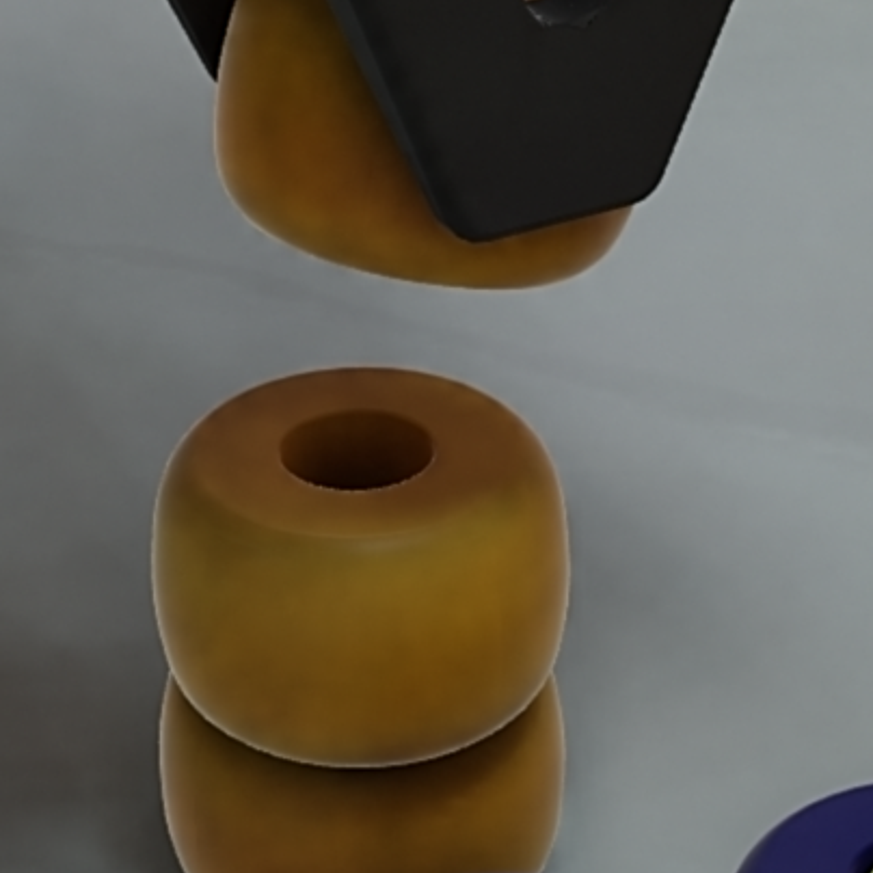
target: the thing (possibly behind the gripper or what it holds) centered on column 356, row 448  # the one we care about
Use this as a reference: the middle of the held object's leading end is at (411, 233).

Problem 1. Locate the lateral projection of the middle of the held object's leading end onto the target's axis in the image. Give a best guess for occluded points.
(348, 208)
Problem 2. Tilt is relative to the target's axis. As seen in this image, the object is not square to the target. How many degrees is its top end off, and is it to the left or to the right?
12 degrees, to the right
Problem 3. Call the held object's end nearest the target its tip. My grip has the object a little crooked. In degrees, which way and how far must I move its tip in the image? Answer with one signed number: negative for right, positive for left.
-12°
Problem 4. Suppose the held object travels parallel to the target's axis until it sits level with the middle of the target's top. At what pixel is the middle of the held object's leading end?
(418, 474)
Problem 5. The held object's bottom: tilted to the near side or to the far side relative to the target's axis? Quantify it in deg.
Near side, 12 deg
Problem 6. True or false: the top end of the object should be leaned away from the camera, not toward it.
False
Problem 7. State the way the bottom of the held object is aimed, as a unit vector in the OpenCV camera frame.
[-0.16, 0.93, 0.34]
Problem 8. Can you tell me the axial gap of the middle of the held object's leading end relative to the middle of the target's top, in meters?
0.0186 m
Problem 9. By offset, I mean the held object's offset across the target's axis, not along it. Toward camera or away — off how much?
3.8 mm toward the camera.
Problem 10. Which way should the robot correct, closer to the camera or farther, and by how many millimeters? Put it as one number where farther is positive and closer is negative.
+3.8 mm
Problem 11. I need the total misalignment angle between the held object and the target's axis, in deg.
17 deg
